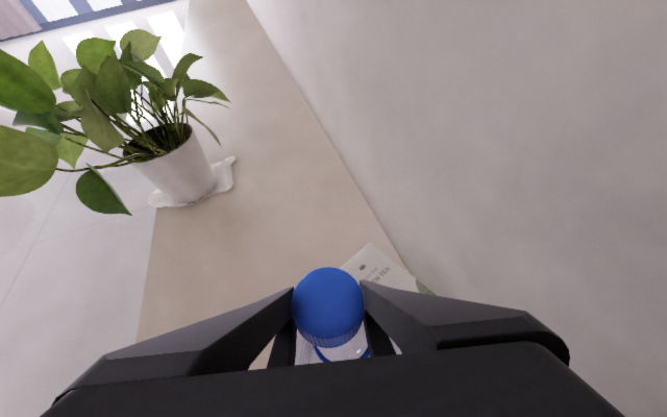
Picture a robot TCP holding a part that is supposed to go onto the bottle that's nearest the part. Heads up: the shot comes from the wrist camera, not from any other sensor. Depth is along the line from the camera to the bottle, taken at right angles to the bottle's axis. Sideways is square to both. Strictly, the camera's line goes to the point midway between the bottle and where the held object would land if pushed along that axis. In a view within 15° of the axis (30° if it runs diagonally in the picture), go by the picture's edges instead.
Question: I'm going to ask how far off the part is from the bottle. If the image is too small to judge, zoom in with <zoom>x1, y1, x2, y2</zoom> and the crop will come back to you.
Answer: <zoom>250, 240, 410, 400</zoom>
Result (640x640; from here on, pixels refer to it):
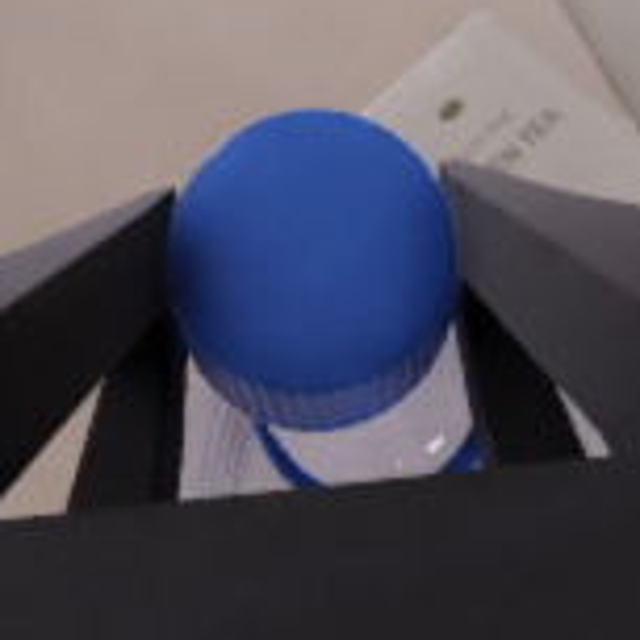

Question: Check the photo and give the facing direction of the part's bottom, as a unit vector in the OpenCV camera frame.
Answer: [0.04, 0.64, 0.77]

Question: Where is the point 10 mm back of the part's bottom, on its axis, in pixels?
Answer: (310, 246)

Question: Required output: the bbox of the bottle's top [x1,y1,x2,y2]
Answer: [245, 226, 478, 472]

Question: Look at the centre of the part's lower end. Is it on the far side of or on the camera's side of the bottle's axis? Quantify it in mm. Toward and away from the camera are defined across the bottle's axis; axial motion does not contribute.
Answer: Far side, 5.4 mm

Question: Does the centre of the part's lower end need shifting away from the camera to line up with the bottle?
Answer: No

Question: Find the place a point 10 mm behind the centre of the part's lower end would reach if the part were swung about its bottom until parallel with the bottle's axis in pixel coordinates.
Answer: (301, 245)

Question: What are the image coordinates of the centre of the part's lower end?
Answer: (315, 280)

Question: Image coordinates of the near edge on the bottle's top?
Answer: (409, 462)

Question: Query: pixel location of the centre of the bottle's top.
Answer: (360, 340)

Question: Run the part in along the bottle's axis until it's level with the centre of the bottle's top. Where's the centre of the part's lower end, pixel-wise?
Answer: (324, 302)

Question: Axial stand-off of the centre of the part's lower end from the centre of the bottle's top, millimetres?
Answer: 7.0 mm

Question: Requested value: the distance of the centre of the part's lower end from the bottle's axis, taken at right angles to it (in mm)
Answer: 5.8 mm
